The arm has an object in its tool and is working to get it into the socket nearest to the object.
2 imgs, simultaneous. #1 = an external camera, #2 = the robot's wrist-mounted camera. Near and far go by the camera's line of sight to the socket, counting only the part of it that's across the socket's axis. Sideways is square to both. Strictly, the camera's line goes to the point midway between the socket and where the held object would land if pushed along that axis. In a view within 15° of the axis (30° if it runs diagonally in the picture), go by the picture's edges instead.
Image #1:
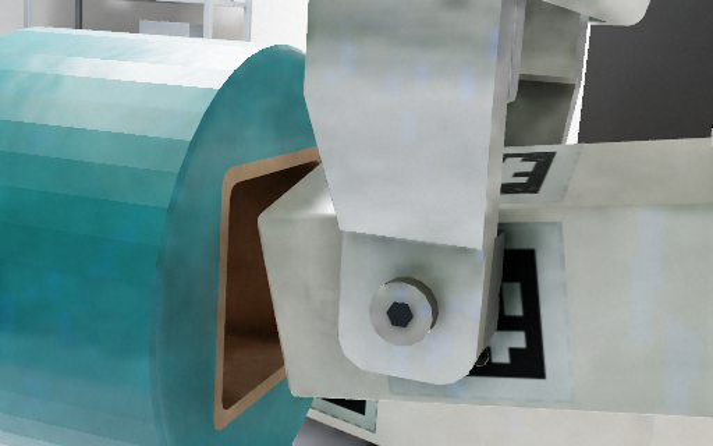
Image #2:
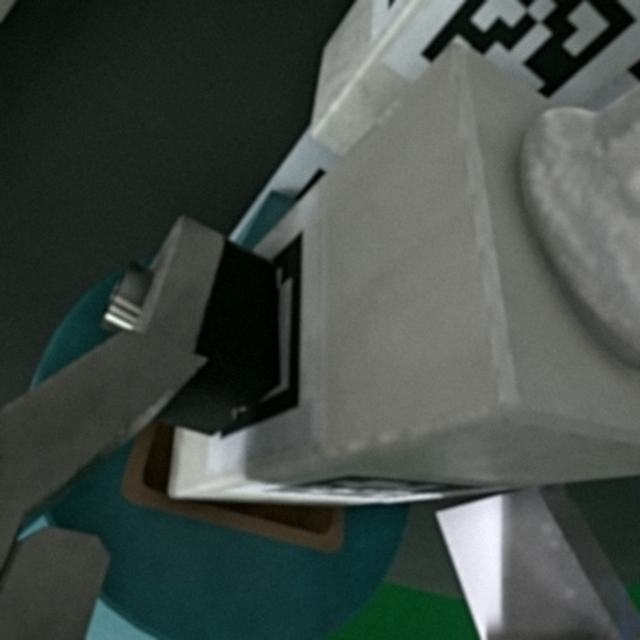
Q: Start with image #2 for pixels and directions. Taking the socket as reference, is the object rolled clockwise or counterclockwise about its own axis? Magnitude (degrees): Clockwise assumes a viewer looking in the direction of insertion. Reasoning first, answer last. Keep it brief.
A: Across its leading end, its midline runs from (258, 502) to (266, 331)
Matched to the socket, that would run from (241, 499) to (280, 336)
So it's rolled about 11° counterclockwise
=> counterclockwise, 11°
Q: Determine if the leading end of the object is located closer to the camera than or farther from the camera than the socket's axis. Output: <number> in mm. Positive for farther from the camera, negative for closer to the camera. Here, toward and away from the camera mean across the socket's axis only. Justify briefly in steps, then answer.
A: Image #2: leading end at (262, 411), socket at (259, 417)
Image #1: leading end at (309, 269), socket at (275, 275)
Let g be the gap along the axis, d the offset away from image #2's camera, and s the offset downward in image #2
s ≈ -0.4 mm
In image #2 it looks 1.1 mm out along the axis: 0.55 g + 0.83 d = 1.1
In image #1 it looks 5.3 mm out along the axis: 0.92 g - 0.14 d - 0.36 s = 5.3
Solving: g = 5.3 mm, d = -2.2 mm
=> -2.2
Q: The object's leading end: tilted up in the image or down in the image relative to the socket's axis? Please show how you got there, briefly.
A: Leading end at (262, 411)
50 mm back along its center line: (487, 309)
If it were straight, that would be at (477, 247)
The difference has a component of 53.9 px down in the image
At about 9.86 px/mm, that's 53.9 / 9.86 = 5.5 mm
Its tail end leans asin(5.5 / 50) = 6° that way, so its leading end points up in the image
=> up
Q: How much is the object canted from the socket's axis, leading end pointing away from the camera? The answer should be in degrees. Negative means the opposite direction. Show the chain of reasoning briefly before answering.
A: Leading end at (262, 411)
50 mm back along its center line: (487, 309)
If it were straight, that would be at (477, 247)
The difference has a component of 25.7 px closer to the camera
At about 4.8 px/mm, that's 25.7 / 4.8 = 5.4 mm
Its tail end leans asin(5.4 / 50) = 6° that way, so its leading end points farther from the camera
=> +6
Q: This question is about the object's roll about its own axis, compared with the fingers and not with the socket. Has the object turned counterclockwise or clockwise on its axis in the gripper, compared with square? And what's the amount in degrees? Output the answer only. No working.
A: counterclockwise, 11°
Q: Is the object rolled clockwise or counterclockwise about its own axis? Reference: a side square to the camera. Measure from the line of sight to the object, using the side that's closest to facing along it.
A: clockwise
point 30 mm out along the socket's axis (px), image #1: (453, 304)
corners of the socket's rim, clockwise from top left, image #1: (230, 184), (320, 158), (309, 345), (221, 414)
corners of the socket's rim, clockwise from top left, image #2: (193, 306), (343, 369), (330, 537), (137, 486)
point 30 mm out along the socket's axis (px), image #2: (353, 346)
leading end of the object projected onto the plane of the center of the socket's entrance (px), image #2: (249, 421)
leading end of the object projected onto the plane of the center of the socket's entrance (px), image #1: (279, 265)
